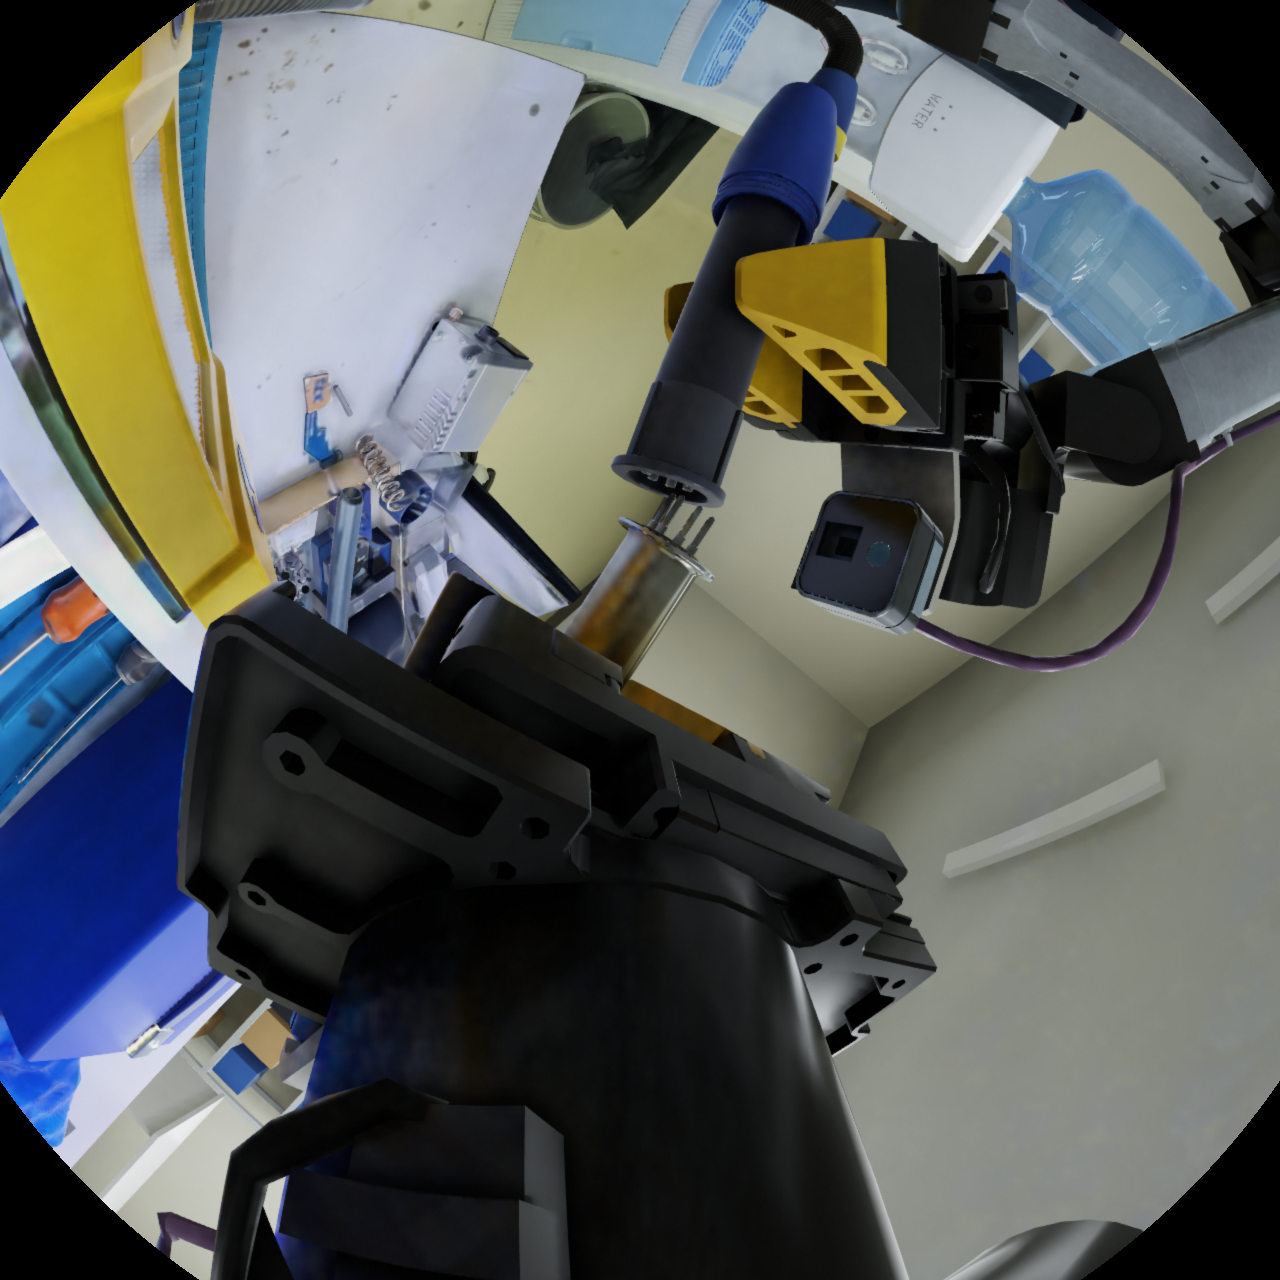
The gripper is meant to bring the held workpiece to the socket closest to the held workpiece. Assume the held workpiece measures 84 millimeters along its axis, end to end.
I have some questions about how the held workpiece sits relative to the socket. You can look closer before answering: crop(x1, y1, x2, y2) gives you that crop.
crop(590, 420, 870, 700)
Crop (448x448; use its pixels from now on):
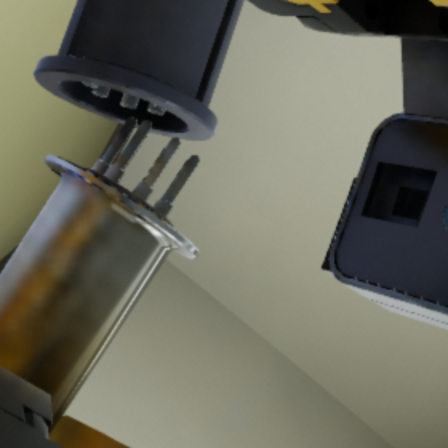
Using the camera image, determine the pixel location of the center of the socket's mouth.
[123, 106]
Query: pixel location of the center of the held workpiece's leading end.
[166, 139]
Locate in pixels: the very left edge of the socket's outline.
[59, 85]
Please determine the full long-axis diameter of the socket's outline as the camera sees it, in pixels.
135
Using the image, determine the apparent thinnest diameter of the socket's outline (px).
26
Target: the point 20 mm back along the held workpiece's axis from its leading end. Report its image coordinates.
[98, 242]
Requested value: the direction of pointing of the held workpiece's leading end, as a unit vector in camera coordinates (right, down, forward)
[0.55, -0.83, -0.08]
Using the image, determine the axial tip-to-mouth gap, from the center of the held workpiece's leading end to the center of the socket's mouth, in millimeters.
2.0
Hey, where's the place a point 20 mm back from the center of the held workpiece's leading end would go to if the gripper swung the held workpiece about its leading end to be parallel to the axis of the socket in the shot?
[125, 255]
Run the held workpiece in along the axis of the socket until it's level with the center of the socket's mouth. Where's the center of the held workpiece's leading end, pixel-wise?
[170, 127]
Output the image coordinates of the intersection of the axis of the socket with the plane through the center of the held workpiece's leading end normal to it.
[118, 118]
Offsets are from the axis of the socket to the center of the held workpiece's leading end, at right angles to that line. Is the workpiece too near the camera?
No
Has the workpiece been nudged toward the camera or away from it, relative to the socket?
Away from it
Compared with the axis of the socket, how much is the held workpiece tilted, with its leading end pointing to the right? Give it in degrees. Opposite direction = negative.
14
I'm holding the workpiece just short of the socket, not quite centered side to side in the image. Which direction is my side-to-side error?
Rightward.
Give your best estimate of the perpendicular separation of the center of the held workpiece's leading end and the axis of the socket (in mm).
8.8
